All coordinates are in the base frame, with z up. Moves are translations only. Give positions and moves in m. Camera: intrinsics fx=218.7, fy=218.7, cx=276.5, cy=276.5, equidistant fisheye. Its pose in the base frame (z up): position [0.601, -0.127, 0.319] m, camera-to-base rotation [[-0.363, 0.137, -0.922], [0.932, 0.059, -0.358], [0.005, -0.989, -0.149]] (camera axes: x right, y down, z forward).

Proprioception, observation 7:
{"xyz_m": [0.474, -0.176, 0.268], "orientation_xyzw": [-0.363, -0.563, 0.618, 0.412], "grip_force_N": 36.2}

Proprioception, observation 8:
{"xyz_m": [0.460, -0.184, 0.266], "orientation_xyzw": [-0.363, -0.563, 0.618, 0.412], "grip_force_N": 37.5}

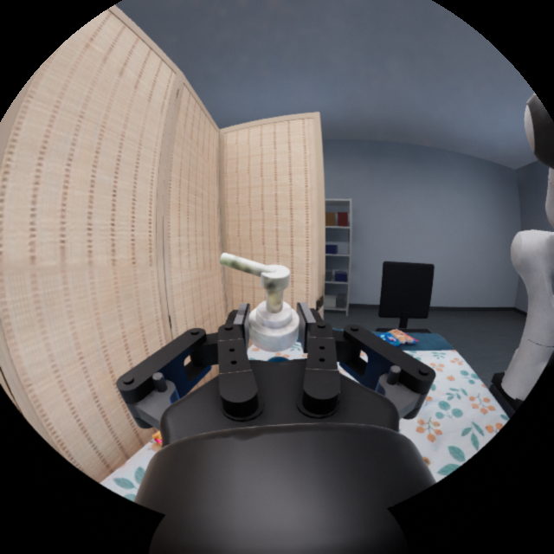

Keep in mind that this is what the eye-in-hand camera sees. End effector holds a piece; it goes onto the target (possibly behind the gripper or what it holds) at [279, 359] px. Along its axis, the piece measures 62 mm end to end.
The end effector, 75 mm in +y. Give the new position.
[0.460, -0.109, 0.266]
